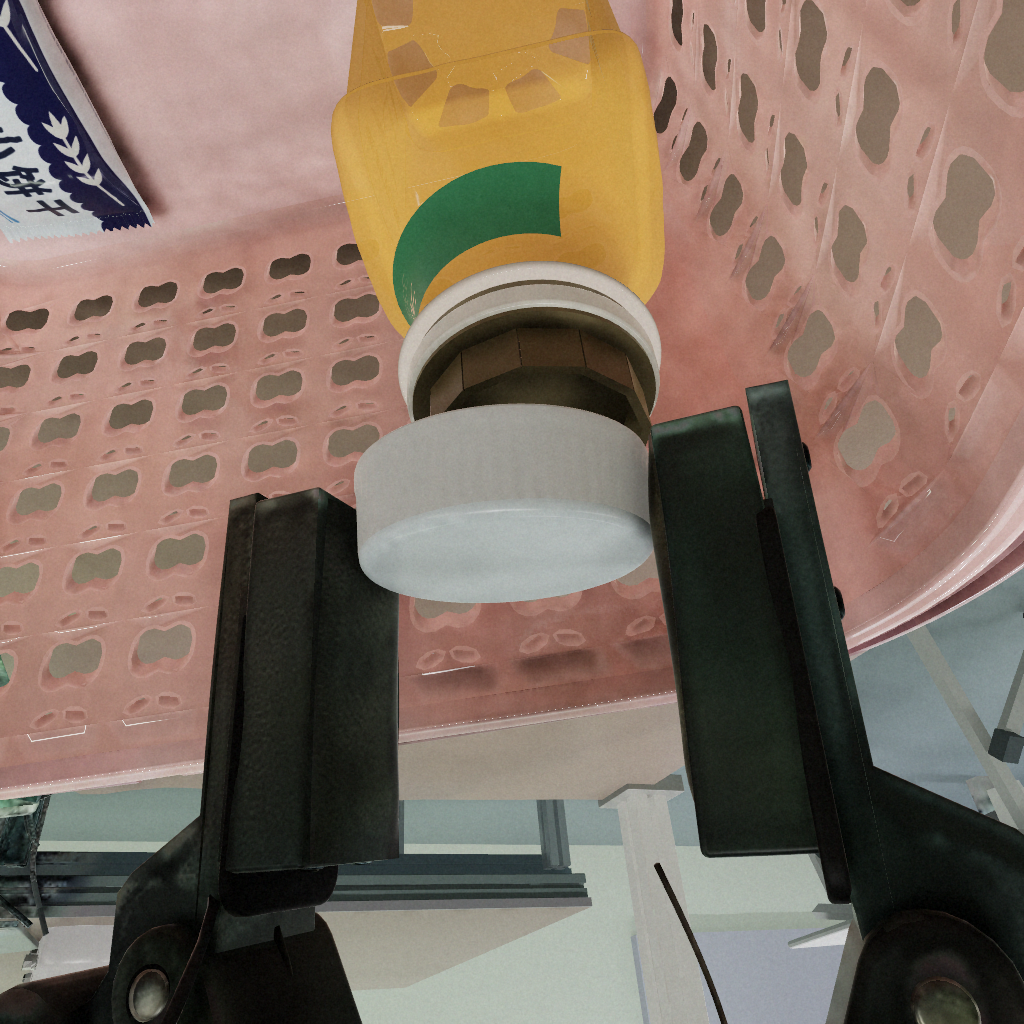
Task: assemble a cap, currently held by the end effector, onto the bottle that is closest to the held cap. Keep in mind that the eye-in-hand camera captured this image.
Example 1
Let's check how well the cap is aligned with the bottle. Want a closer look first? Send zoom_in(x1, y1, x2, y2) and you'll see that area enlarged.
zoom_in(310, 230, 830, 750)
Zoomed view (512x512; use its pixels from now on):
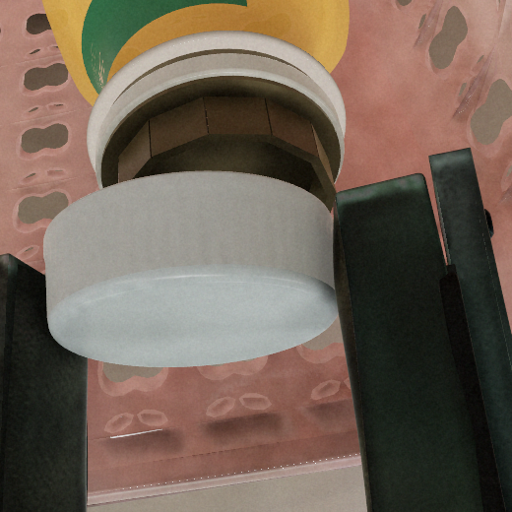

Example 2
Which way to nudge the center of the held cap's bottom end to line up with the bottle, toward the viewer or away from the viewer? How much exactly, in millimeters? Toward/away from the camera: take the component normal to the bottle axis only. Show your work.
Leading end at (189, 241), bottle at (226, 213)
Gap along the axis ≈ 10.1 mm
Pushed straight on, it lands at (184, 187)
Its miss has a component of 31.3 px toward the viewer
Scale that way ≈ 4.52 px/mm
Offset = 31.3 / 4.52 = 6.9 mm
Final answer: Away, 6.9 mm

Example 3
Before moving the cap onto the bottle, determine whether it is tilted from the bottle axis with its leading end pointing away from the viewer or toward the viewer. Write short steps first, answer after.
If it were straight, the cap would be seen about 51° from end-on
It's seen about 66° from end-on
Its tail end leans 66 - 51 = 15° away from the viewer, so its leading end points toward the viewer
Final answer: Toward
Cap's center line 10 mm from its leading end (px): (194, 310)
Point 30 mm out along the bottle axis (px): (250, 390)
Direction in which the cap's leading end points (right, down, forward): [-0.07, -0.93, 0.37]
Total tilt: 15 degrees
